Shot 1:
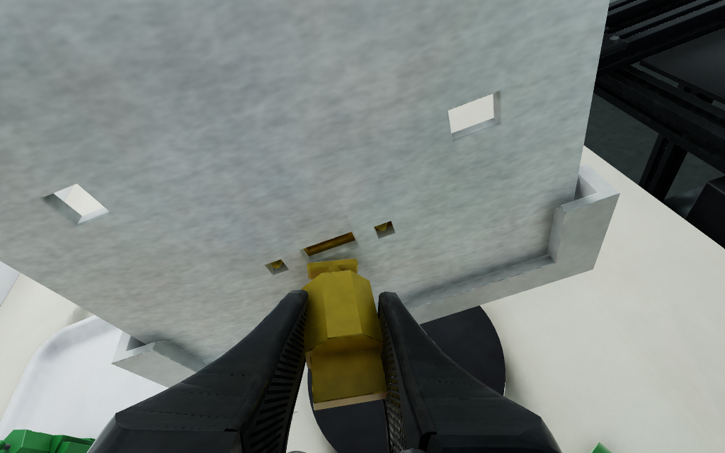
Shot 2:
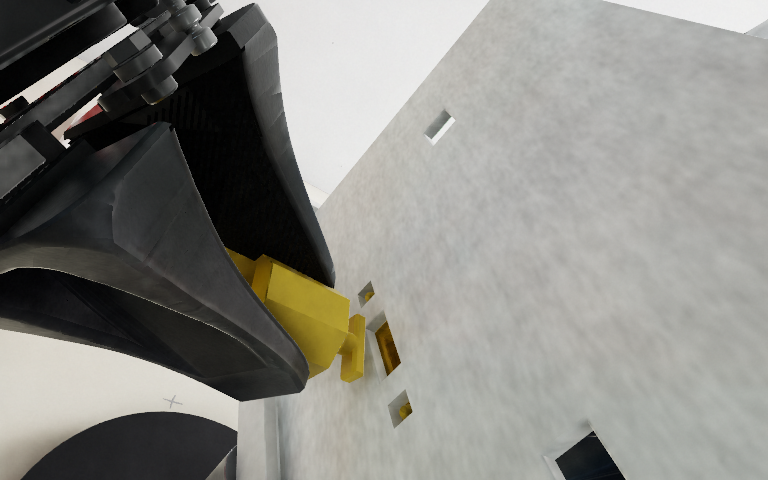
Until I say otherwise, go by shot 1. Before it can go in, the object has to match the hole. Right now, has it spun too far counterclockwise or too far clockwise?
clockwise
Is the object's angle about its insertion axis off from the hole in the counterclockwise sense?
No.
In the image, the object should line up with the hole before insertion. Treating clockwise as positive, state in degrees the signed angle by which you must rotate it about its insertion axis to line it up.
-20.3°
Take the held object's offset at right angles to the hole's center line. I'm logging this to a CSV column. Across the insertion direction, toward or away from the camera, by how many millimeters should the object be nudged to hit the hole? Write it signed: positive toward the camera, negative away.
6
